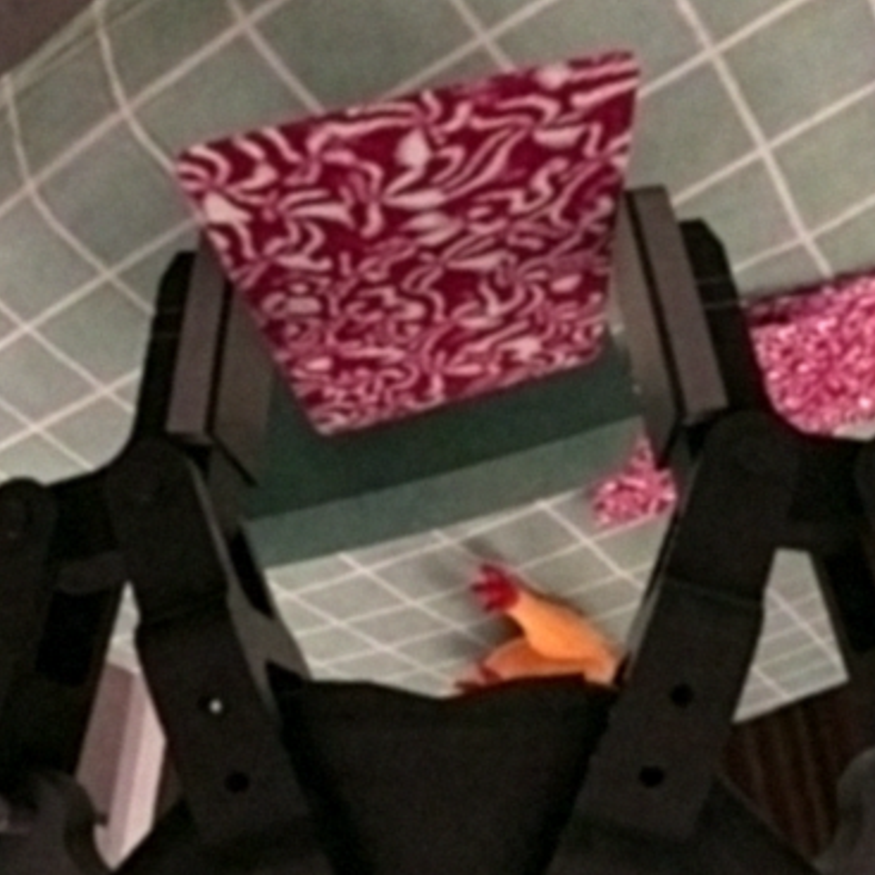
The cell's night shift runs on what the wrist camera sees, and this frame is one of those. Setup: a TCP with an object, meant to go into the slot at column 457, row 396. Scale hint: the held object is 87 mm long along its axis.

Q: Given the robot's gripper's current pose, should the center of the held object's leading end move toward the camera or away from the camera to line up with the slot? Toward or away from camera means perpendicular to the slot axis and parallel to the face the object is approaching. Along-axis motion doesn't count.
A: Away
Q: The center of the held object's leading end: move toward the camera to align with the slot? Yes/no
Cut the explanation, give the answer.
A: No
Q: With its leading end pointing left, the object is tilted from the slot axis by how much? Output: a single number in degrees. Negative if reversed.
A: -1
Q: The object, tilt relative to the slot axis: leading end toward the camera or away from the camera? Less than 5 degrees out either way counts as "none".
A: none
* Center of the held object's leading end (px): [460, 398]
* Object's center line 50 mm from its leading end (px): [436, 266]
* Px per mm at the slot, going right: 4.2
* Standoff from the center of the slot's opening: 0.035 m
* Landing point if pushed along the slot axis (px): [469, 459]
